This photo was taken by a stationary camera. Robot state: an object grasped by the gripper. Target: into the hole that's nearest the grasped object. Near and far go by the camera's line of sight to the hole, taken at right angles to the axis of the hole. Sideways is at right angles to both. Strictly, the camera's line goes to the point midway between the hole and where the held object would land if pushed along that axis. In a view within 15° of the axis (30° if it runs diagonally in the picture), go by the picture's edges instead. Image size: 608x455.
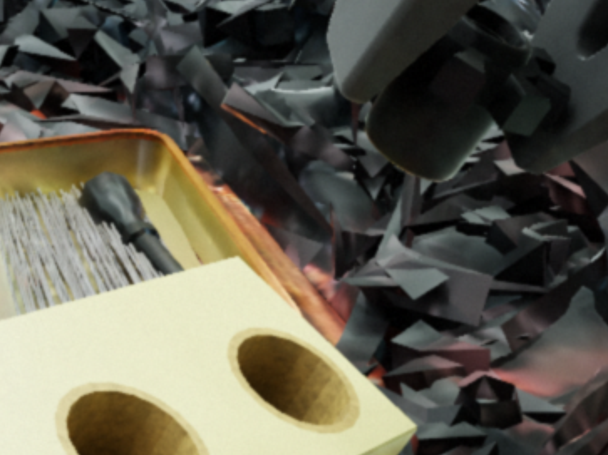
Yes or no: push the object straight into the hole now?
No. Shift the object 0.44 cm right and 0.73 cm to the near side. Then slide it straight in.
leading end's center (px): [406, 152]
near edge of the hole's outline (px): [275, 408]
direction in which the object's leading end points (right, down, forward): [-0.43, 0.70, 0.56]
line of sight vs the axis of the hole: 58 deg
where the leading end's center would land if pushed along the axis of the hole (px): [283, 339]
